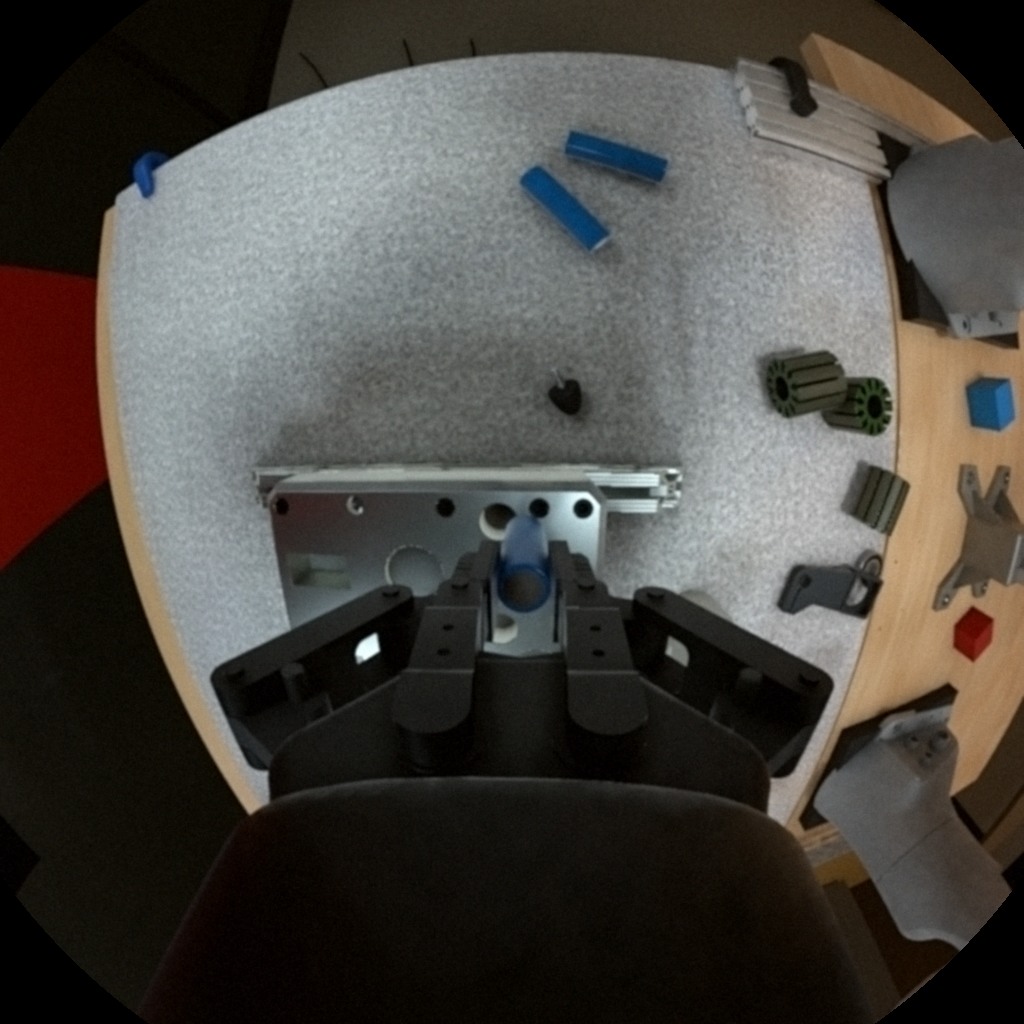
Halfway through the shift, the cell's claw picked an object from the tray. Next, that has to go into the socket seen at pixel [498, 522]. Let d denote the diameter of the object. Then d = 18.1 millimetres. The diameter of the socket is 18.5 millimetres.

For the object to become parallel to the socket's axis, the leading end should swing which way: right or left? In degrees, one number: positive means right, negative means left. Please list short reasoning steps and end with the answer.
Leading end at (525, 533)
50 mm back along its center line: (523, 573)
If it were straight, that would be at (524, 575)
The difference has a component of 0.5 px left
At about 2.8 px/mm, that's 0.5 / 2.8 = 0.2 mm
Its back end leans asin(0.2 / 50) = 0° that way
Answer: 0
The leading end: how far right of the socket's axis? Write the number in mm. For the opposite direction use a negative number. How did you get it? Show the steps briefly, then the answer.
Leading end at (525, 533), socket at (498, 522)
Gap along the axis ≈ 7.9 mm
Pushed straight in, it lands at (525, 528)
Its miss has a component of 27.2 px right
Scale that way ≈ 2.07 px/mm
Offset = 27.2 / 2.07 = 13.1 mm
Answer: 13.1
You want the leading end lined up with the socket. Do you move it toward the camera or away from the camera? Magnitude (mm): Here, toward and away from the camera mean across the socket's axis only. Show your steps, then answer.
Leading end at (525, 533), socket at (498, 522)
Gap along the axis ≈ 7.9 mm
Pushed straight in, it lands at (525, 528)
Its miss has a component of 2.7 px away from the camera
Scale that way ≈ 1.98 px/mm
Offset = 2.7 / 1.98 = 1.4 mm
Answer: toward, 1.4 mm
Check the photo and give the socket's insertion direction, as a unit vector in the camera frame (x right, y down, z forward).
[0.03, -0.26, 0.97]
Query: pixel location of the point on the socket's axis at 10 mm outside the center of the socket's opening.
(497, 528)
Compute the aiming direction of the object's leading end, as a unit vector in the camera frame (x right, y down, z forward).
[0.04, -0.24, 0.97]
